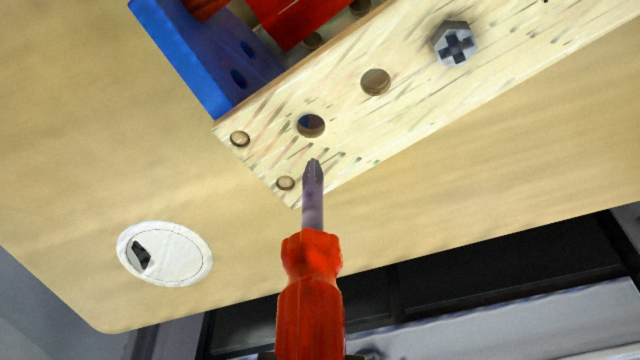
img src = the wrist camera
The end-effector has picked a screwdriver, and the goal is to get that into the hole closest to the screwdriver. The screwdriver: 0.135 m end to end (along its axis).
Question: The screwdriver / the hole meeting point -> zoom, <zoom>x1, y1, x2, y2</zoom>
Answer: <zoom>250, 100, 360, 210</zoom>
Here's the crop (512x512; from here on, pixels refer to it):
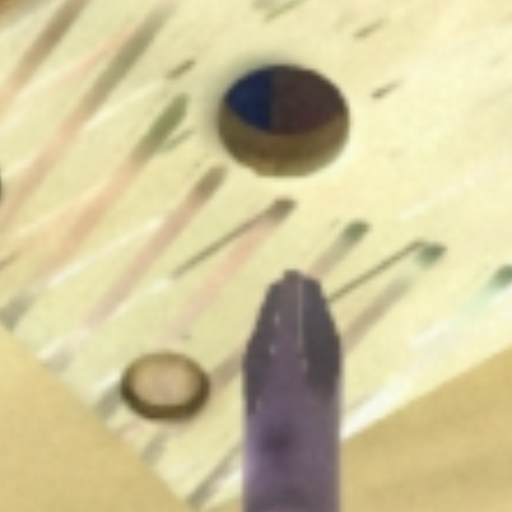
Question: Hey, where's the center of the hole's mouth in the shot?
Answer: (284, 123)
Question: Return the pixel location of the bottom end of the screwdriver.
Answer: (295, 284)
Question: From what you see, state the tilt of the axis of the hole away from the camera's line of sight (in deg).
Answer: 32°
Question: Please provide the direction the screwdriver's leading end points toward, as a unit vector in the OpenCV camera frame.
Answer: [0.00, -0.67, 0.74]
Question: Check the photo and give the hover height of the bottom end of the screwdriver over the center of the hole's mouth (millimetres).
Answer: 24.4 mm
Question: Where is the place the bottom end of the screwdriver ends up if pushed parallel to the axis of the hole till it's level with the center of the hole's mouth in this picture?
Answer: (298, 155)
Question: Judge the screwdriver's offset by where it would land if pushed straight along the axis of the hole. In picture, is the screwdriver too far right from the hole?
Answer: Yes
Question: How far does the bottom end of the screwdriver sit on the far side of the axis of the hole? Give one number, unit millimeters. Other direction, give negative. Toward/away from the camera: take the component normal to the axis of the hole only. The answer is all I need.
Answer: 4.2
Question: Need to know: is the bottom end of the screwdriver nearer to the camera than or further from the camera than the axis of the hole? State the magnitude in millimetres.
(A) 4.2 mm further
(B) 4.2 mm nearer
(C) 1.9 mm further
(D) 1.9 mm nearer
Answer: A
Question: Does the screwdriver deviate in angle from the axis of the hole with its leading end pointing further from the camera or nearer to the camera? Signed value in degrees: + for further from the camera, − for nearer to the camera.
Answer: -3
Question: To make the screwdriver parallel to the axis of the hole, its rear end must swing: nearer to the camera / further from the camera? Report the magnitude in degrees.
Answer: Nearer, 3°
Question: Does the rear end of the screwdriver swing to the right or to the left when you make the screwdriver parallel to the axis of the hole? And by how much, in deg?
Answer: 0°
